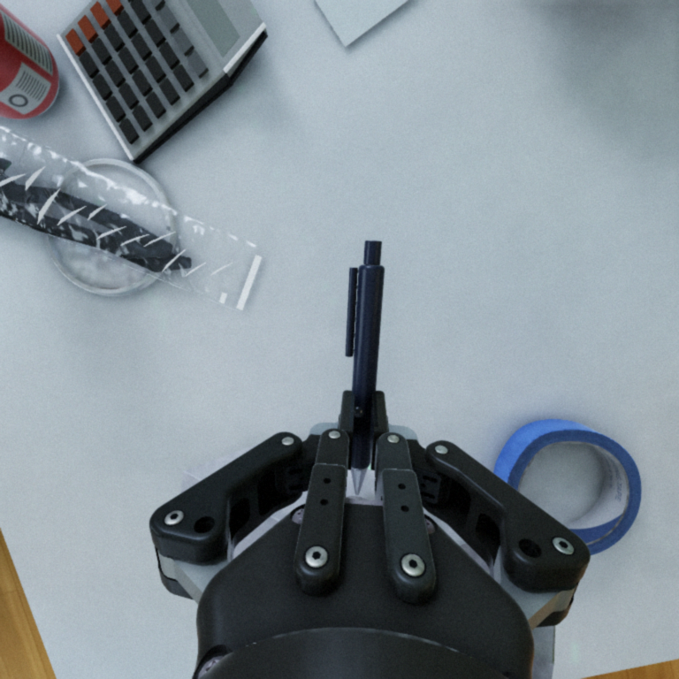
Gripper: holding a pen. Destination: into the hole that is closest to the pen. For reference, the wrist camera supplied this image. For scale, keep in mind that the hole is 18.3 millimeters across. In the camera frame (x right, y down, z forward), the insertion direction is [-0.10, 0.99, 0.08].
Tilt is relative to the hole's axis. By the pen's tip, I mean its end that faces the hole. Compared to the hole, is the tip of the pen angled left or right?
Right.
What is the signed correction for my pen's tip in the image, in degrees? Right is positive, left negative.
-2°
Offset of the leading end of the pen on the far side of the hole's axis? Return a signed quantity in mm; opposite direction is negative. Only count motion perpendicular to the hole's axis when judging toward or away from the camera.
2.8
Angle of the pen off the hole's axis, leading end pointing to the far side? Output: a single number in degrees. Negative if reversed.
10
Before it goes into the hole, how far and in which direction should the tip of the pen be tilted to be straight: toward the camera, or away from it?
10° toward the camera
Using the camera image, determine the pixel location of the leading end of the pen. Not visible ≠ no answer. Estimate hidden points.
[357, 494]
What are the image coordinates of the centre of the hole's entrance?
[356, 504]
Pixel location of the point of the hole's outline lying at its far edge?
[357, 496]
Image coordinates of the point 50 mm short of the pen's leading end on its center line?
[362, 412]
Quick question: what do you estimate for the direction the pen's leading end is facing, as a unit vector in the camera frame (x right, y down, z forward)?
[-0.04, 0.97, 0.25]
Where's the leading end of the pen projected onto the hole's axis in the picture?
[357, 497]
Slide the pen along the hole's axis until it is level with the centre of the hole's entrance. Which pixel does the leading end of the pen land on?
[356, 501]
